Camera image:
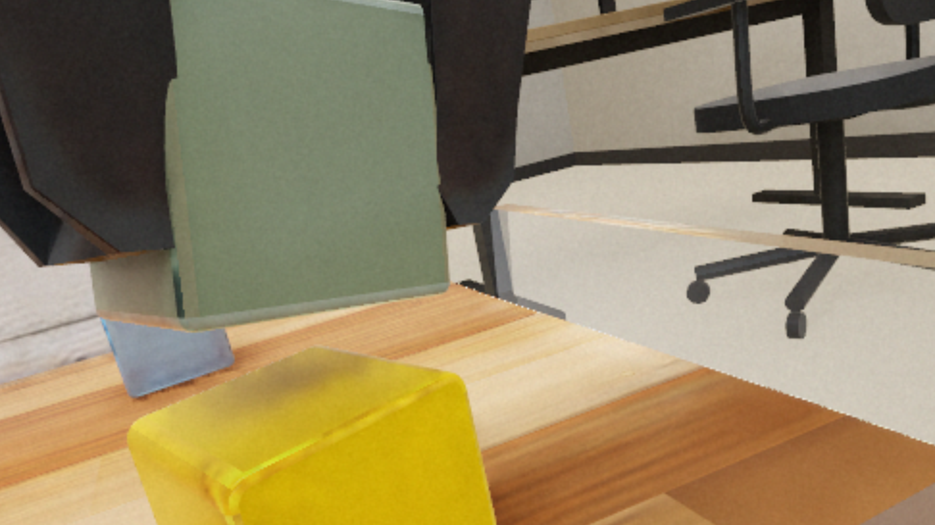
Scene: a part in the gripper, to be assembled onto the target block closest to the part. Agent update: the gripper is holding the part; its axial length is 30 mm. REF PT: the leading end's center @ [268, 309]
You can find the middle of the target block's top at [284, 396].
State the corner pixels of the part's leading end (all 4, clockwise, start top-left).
[92, 320], [317, 294], [456, 298], [185, 336]
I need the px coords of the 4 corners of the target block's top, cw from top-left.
[121, 422], [321, 339], [462, 366], [224, 488]
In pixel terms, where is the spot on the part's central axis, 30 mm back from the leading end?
[240, 27]
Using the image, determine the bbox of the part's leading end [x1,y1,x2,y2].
[92, 294, 456, 336]
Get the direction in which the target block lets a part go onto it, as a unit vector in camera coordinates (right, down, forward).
[0.21, 0.94, 0.28]
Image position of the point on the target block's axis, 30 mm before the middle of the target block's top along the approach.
[204, 125]
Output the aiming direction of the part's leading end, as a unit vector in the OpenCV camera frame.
[0.07, 0.99, 0.12]
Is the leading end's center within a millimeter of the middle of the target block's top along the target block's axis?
no
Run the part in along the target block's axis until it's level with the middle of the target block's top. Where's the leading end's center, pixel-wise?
[292, 389]
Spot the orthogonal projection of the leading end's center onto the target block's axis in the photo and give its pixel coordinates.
[260, 314]
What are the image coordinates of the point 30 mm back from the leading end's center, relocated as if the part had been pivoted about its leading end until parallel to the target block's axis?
[185, 24]
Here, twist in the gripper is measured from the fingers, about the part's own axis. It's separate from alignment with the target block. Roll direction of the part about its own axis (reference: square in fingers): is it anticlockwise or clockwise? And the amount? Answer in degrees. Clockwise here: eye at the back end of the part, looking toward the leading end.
clockwise, 1 degree
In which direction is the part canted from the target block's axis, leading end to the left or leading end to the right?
left
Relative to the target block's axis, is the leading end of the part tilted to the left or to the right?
left
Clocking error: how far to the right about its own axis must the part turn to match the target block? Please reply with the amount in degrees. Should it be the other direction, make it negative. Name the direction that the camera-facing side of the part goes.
0
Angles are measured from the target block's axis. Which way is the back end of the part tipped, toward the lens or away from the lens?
Away from the lens
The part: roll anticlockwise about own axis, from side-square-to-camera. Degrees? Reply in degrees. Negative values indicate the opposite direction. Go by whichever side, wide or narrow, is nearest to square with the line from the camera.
26
